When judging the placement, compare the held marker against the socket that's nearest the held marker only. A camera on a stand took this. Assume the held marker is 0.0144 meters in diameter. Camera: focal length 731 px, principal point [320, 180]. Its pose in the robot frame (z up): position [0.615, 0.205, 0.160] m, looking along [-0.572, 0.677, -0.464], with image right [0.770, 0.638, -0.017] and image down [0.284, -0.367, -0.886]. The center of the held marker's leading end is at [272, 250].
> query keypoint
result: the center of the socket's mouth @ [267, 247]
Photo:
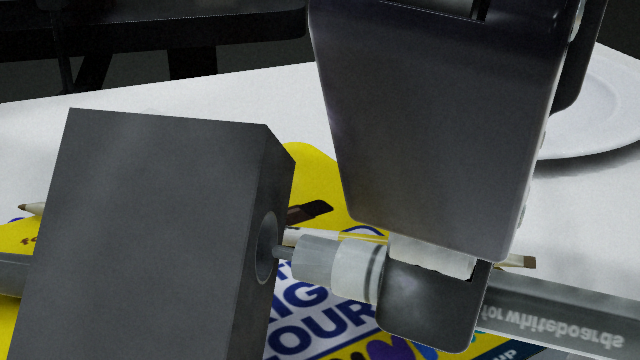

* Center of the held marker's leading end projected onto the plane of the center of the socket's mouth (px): [267, 249]
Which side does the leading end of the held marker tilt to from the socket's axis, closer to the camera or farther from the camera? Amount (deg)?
6.1° farther
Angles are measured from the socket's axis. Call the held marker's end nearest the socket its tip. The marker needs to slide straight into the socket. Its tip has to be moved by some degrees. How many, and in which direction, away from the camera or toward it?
6.1 degrees, toward the camera.
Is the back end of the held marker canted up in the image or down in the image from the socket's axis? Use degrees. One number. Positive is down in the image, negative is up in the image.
5.3
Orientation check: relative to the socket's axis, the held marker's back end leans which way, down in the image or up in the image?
Down
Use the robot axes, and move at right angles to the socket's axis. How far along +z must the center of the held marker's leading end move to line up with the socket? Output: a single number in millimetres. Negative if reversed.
0.7
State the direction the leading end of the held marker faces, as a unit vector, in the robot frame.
[-0.95, -0.30, 0.02]
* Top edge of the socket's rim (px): [271, 213]
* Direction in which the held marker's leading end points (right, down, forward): [-0.93, -0.18, 0.34]
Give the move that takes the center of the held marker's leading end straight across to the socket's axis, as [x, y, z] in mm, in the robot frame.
[0.0, -0.1, 0.7]
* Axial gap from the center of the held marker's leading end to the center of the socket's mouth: 1.3 mm
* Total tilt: 8.1°
